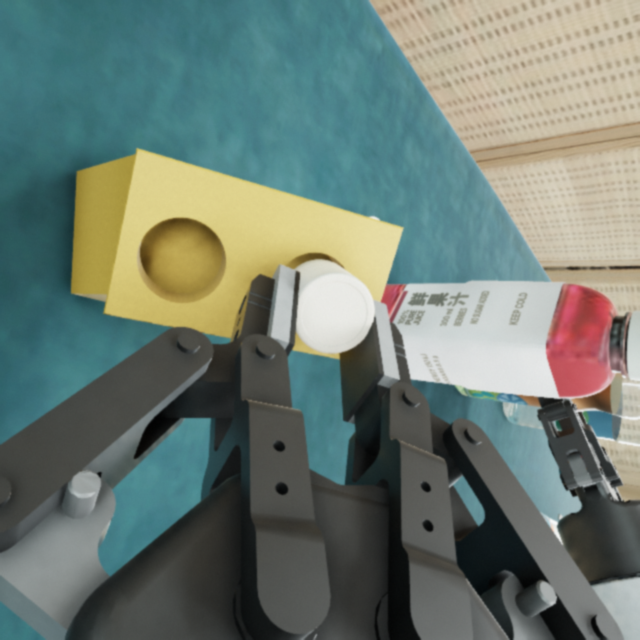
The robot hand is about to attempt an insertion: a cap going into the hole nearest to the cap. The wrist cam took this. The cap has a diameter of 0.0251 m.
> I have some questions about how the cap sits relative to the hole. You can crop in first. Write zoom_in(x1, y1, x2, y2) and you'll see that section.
zoom_in(240, 230, 410, 400)
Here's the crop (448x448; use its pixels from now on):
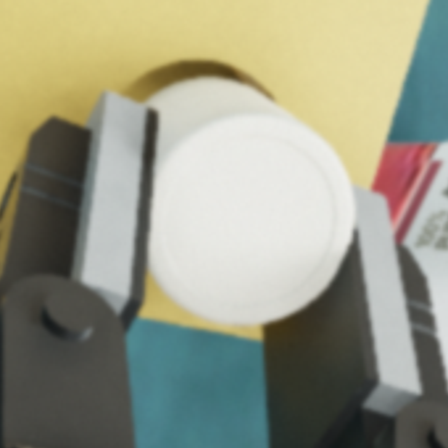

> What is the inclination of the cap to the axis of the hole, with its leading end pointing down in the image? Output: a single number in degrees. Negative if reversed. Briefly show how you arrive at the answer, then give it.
Leading end at [205, 172]
20 mm back along its center line: [238, 210]
If it were straight, that would be at [250, 209]
The difference has a component of 0.1 px up in the image
At about 8.24 px/mm, that's 0.1 / 8.24 = 0.0 mm
Its rear end leans asin(0.0 / 20) = 0° that way
Answer: 0
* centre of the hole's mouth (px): [193, 163]
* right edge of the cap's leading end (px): [298, 168]
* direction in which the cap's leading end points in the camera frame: [-0.20, -0.27, 0.94]
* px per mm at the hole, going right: 7.1
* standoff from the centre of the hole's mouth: 6.2 mm
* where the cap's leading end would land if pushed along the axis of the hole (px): [193, 162]
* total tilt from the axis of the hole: 4°
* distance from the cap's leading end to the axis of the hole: 0.1 mm
